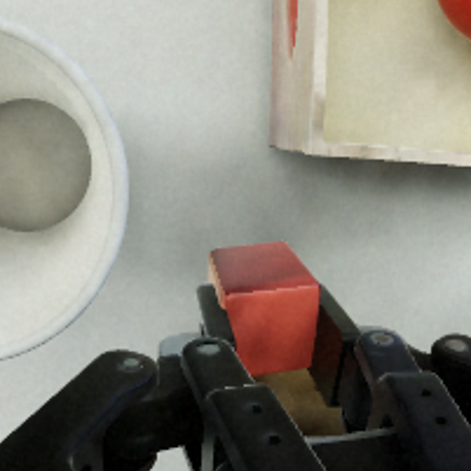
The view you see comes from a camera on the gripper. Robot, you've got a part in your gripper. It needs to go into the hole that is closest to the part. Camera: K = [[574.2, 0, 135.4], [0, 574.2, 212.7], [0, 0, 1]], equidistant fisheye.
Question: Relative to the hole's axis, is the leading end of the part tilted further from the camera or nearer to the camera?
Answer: further
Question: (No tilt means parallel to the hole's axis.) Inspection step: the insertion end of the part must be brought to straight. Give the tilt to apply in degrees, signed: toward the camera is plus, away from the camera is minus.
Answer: 8°
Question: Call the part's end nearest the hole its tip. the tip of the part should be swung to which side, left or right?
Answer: left
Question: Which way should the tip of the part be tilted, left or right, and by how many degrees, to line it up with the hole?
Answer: Left, 3 degrees
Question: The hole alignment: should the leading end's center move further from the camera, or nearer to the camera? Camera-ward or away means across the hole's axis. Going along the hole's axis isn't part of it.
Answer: further
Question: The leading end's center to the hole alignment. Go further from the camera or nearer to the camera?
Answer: further
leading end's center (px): (258, 347)
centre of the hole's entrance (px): (328, 374)
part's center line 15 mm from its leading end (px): (259, 303)
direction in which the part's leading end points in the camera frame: [0.06, 0.96, 0.27]
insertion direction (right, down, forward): [-0.02, 0.99, 0.16]
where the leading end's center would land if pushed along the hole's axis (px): (255, 380)
